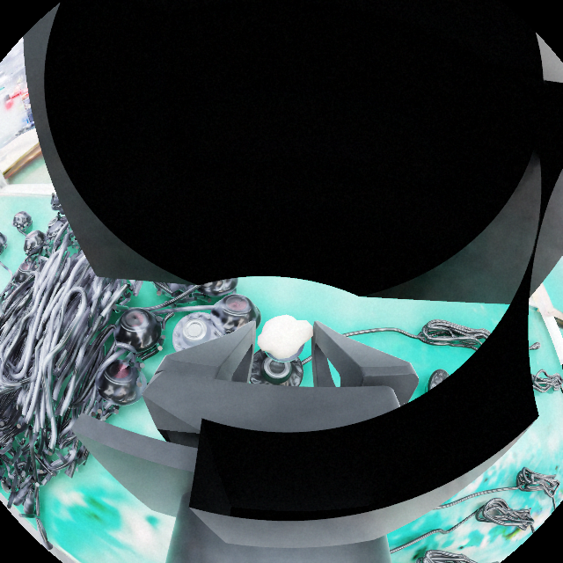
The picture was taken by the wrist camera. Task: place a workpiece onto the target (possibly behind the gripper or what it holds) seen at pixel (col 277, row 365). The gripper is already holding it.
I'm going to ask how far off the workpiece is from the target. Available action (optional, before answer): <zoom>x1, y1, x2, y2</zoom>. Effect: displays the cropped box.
<zoom>230, 310, 330, 410</zoom>
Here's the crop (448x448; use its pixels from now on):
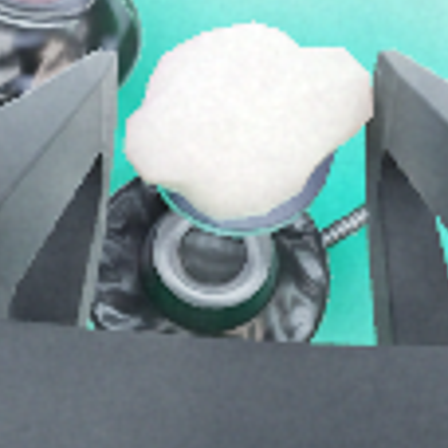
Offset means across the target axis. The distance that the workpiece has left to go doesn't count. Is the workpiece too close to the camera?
No.
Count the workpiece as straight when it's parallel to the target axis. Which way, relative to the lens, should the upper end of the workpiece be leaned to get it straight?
Away from the lens
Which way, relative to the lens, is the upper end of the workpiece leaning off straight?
Toward the lens
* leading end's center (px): (240, 144)
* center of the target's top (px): (213, 251)
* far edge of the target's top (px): (229, 197)
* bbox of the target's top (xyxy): [152, 194, 273, 309]
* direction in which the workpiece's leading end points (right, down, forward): [-0.02, 0.41, 0.91]
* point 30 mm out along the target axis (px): (234, 181)
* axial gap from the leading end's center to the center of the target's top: 27.0 mm
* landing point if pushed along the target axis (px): (220, 211)
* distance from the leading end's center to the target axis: 6.6 mm
